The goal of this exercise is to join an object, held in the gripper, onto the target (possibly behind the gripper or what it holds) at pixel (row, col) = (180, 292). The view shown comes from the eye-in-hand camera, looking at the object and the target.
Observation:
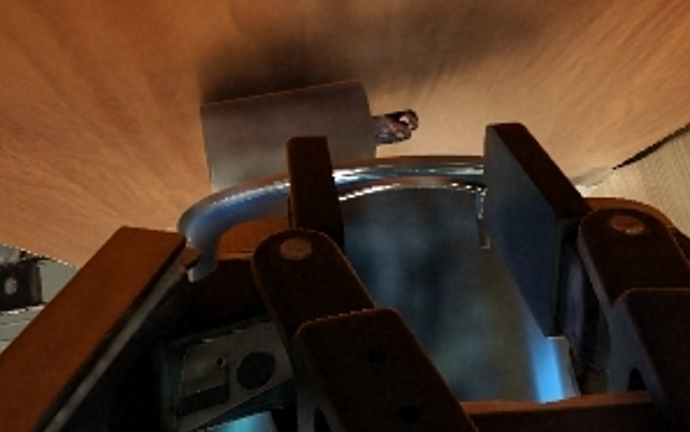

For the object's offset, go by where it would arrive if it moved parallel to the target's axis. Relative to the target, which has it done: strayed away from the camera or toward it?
toward
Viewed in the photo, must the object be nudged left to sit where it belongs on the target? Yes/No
Yes
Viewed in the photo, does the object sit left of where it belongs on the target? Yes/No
No
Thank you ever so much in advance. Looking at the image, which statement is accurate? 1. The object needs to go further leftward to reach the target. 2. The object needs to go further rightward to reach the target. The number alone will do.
1
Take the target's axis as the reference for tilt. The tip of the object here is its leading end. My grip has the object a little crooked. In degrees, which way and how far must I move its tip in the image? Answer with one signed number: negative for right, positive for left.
5°
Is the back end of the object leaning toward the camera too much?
Yes
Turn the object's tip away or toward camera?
toward
